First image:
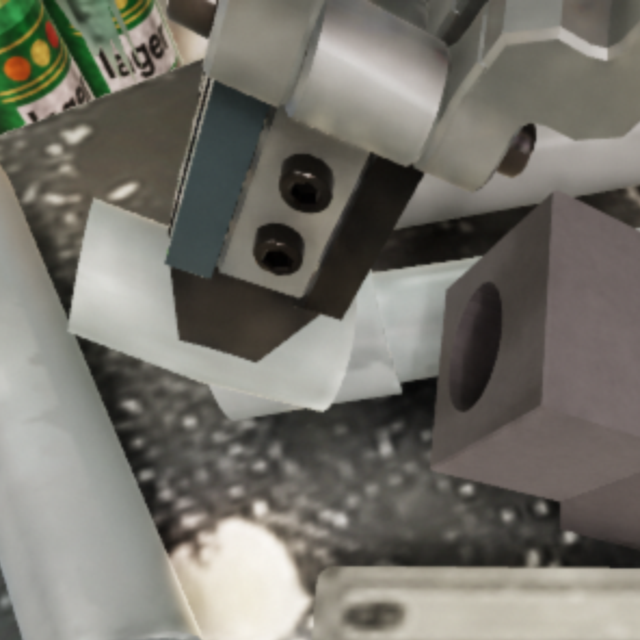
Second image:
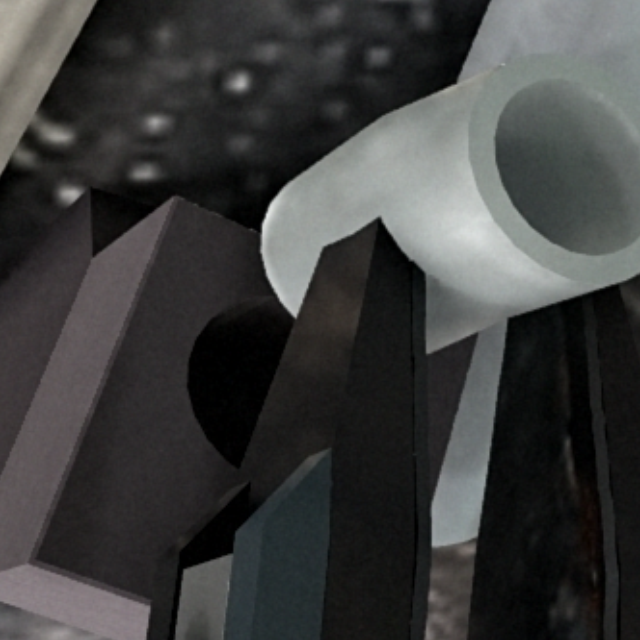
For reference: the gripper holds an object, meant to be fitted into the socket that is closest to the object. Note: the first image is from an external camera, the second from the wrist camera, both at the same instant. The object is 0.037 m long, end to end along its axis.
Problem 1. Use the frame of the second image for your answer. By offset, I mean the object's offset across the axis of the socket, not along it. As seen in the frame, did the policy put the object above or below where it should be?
Above
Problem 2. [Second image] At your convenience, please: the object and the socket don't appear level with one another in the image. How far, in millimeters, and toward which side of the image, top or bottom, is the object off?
Toward the top, 8.5 mm
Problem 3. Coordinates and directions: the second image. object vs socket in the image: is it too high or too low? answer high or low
high
